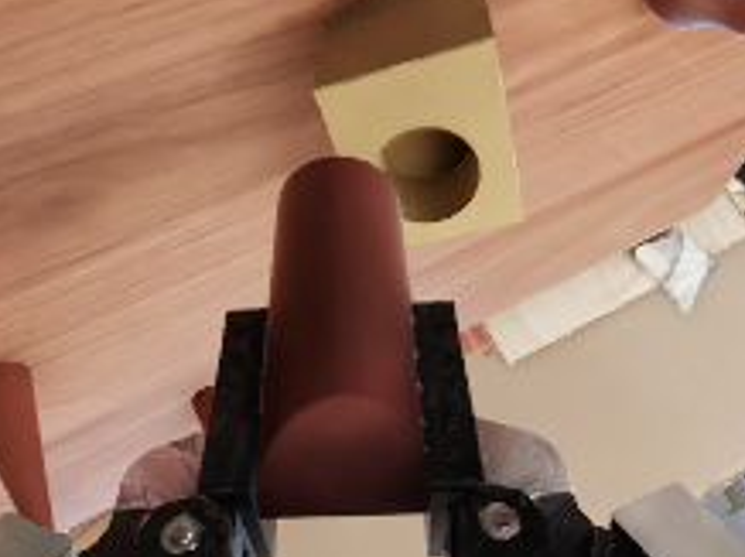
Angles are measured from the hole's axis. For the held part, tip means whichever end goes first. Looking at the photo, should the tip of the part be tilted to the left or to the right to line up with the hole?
To the right.
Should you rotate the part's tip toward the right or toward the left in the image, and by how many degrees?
Toward the right, 5°
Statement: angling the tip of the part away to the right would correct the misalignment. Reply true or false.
true
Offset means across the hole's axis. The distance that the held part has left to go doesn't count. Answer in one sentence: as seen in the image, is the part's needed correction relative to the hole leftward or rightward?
Its needed correction is rightward.
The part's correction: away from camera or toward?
Away from the camera.
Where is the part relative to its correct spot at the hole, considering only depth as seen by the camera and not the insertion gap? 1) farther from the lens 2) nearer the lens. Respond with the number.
2
